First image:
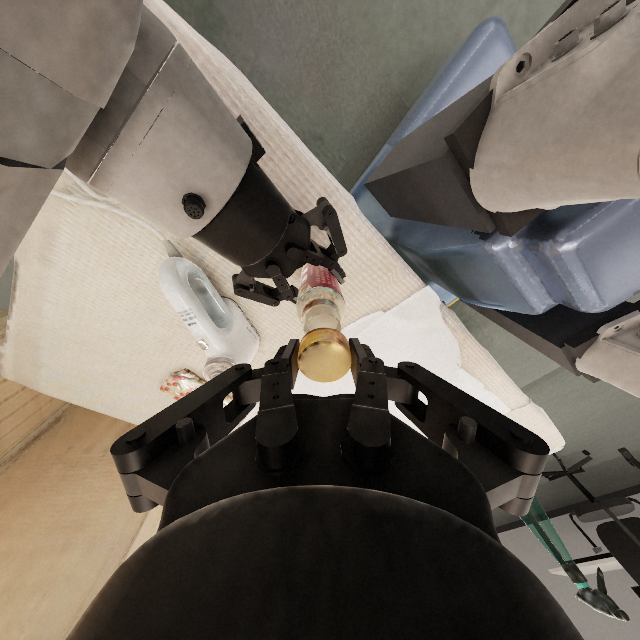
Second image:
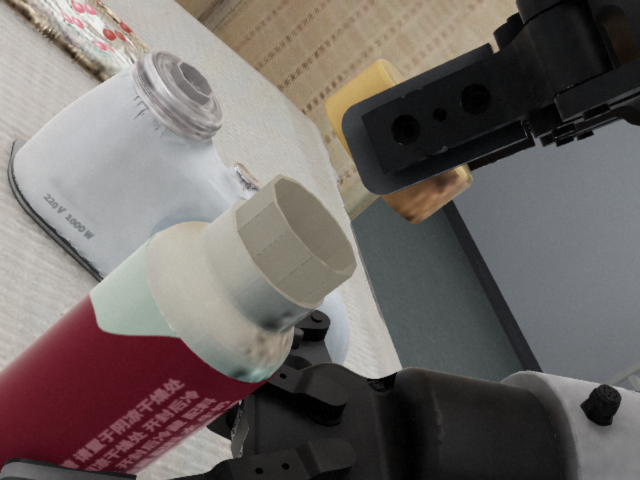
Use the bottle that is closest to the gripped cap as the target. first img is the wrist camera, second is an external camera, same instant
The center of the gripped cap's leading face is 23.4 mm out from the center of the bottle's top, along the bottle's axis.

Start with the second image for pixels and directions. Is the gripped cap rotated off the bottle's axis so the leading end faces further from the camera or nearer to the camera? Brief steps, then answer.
Leading end at (372, 162)
10 mm back along its center line: (402, 139)
If it were straight, that would be at (401, 138)
The difference has a component of 0.4 px further from the camera
At about 0.74 px/mm, that's 0.4 / 0.74 = 0.5 mm
Its rear end leans asin(0.5 / 10) = 3° that way, so its leading end points nearer to the camera
Final answer: nearer
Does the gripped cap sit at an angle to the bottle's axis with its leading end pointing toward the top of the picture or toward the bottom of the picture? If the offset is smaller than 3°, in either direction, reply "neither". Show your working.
Leading end at (372, 162)
10 mm back along its center line: (402, 139)
If it were straight, that would be at (401, 138)
The difference has a component of 1.6 px toward the bottom of the picture
At about 3.84 px/mm, that's 1.6 / 3.84 = 0.4 mm
Its rear end leans asin(0.4 / 10) = 2° that way, so its leading end points toward the top of the picture
Final answer: neither
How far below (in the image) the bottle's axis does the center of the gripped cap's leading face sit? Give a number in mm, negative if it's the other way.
-3.3
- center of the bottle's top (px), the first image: (322, 329)
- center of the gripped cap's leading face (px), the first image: (324, 348)
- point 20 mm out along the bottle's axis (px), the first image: (323, 342)
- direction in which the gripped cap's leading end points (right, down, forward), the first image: [0.02, -0.49, 0.87]
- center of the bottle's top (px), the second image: (315, 224)
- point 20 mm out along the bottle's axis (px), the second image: (370, 179)
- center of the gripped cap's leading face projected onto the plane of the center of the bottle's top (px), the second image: (308, 215)
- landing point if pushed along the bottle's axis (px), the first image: (322, 332)
